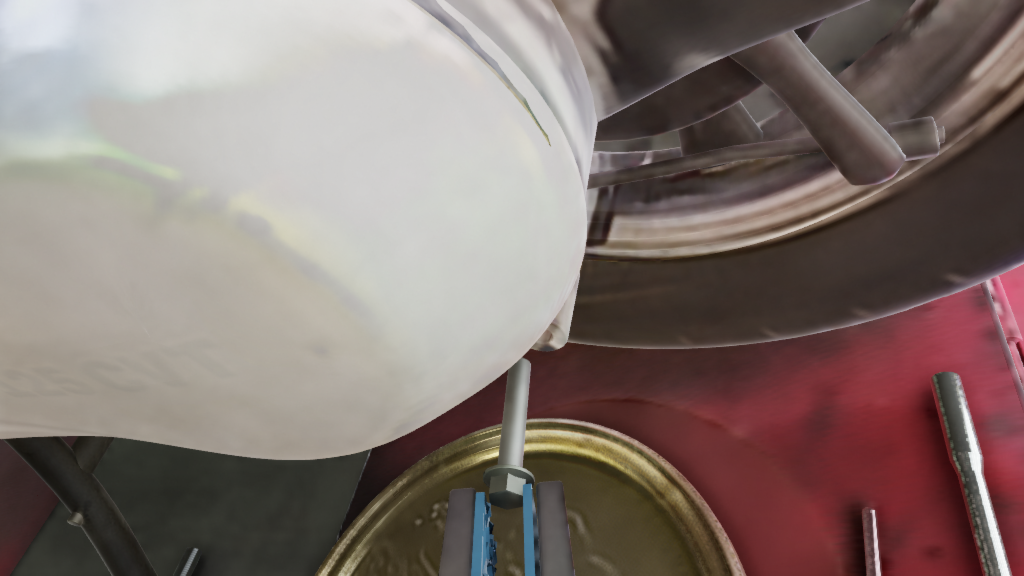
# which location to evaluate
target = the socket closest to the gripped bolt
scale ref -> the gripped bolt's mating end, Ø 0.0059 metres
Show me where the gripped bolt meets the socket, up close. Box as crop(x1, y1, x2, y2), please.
crop(410, 260, 610, 460)
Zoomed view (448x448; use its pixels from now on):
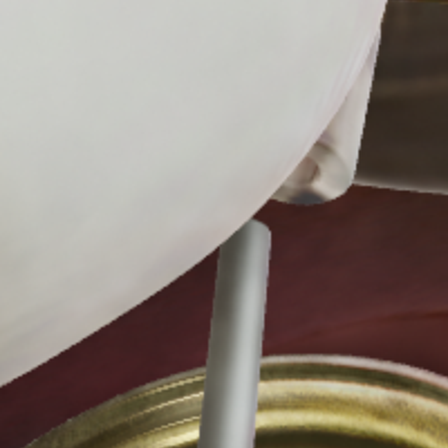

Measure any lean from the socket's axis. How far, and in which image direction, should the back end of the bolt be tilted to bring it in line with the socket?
5° to the left

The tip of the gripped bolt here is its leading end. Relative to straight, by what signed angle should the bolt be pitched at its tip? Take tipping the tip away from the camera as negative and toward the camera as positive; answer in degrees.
+4°

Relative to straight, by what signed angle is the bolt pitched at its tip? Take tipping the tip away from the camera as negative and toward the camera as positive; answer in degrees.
-4°

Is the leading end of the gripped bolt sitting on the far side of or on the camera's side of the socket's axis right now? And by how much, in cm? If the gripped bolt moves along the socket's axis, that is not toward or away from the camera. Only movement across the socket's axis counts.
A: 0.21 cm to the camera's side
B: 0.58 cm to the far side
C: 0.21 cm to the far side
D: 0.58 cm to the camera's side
A

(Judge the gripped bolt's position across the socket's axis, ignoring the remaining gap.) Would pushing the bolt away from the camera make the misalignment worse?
No

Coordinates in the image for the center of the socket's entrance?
(293, 170)

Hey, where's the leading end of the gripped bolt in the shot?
(246, 230)

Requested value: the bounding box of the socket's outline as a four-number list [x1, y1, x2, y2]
[267, 154, 318, 186]

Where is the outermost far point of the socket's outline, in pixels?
(289, 185)

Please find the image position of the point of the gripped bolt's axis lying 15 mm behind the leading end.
(236, 335)

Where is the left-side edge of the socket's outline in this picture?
(267, 165)

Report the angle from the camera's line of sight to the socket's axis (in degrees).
53

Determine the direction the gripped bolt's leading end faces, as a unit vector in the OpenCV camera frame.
[0.08, -0.71, 0.70]

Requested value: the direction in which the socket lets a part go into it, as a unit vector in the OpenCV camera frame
[0.18, -0.74, 0.65]

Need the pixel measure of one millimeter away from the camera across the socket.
4.8

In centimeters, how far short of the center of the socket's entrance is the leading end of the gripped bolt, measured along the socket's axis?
1.18 cm

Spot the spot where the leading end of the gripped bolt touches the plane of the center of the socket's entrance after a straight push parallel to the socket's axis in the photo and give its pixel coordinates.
(263, 153)

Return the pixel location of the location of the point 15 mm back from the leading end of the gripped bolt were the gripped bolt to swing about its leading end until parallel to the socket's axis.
(223, 338)

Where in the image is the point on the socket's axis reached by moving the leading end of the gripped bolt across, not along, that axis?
(277, 247)
